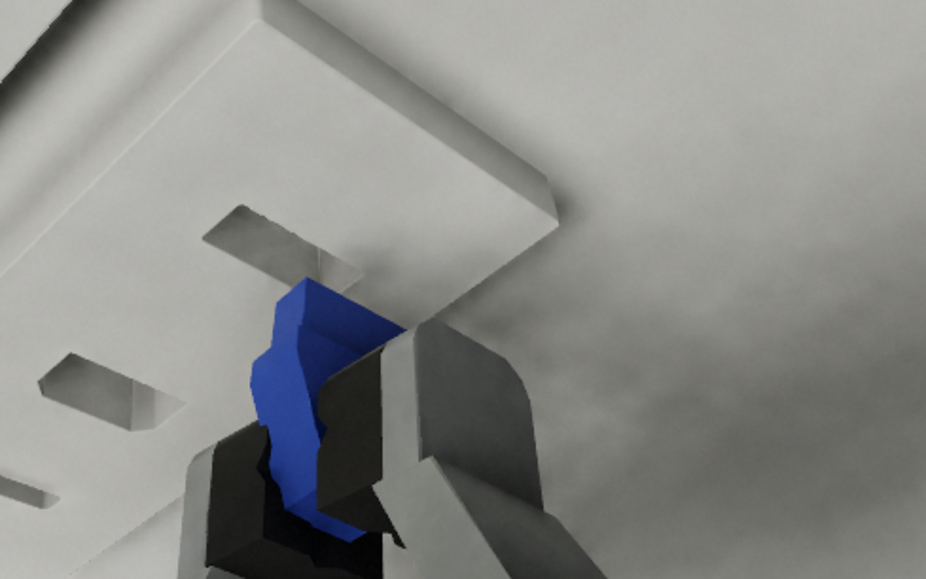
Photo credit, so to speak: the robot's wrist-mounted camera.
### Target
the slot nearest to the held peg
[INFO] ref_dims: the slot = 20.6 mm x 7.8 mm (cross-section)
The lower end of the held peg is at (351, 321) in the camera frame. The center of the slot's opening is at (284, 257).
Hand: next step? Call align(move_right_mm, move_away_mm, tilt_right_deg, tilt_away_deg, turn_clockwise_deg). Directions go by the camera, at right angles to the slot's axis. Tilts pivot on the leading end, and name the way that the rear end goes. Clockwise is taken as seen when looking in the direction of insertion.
align(-7.3, -1.0, 8, 0, 6)
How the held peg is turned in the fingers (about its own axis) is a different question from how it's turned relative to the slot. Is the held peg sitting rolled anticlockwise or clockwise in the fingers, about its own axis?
Anticlockwise
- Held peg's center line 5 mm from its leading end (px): (349, 354)
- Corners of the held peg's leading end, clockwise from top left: (275, 303), (306, 276), (425, 339), (392, 363)
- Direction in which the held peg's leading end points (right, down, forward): [0.06, -0.76, 0.65]
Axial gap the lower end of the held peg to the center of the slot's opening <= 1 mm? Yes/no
No
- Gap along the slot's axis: 11 mm
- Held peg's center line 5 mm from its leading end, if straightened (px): (355, 354)
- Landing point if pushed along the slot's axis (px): (343, 256)
